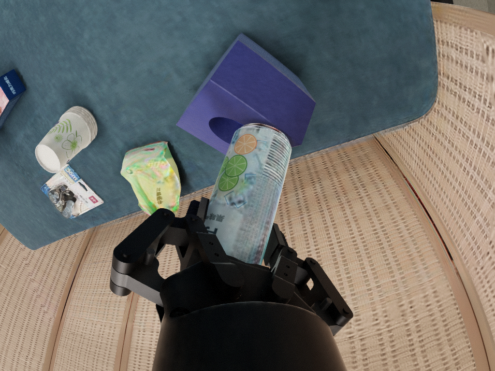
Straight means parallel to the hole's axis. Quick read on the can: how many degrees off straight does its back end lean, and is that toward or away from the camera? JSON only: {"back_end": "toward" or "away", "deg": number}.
{"back_end": "toward", "deg": 5}
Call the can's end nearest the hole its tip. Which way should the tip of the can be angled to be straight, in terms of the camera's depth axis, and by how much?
Toward the camera, 5°
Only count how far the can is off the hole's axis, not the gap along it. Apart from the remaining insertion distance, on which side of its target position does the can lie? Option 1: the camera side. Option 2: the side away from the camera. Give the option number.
1
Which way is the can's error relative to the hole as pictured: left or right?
Right
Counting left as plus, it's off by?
-28.5 mm
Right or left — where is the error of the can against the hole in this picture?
Right
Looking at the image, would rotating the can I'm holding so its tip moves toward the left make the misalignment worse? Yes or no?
Yes
